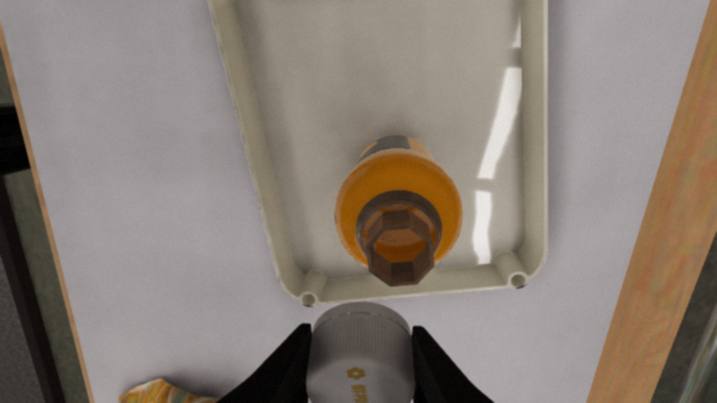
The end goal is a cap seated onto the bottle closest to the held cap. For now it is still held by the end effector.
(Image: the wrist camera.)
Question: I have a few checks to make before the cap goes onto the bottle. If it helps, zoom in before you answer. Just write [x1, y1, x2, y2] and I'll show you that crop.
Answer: [190, 103, 490, 403]
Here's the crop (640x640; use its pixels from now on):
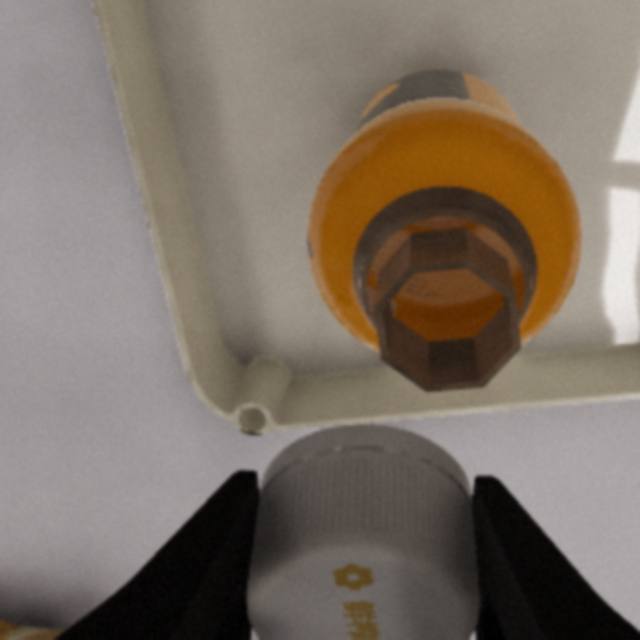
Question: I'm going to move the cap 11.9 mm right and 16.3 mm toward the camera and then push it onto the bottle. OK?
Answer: Not yet. Swing the cap's back end 3 degrees left and 13 degrees toward the camera, pivoting on its leading end. Then make that move, and slide it straight on.
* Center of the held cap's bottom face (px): (365, 497)
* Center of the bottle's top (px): (447, 328)
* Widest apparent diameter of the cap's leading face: 211 px
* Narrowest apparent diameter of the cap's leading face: 139 px
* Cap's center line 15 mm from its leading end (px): (363, 592)
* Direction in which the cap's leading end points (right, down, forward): [0.03, -0.52, 0.86]
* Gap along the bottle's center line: 24.0 mm
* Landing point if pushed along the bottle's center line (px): (375, 407)
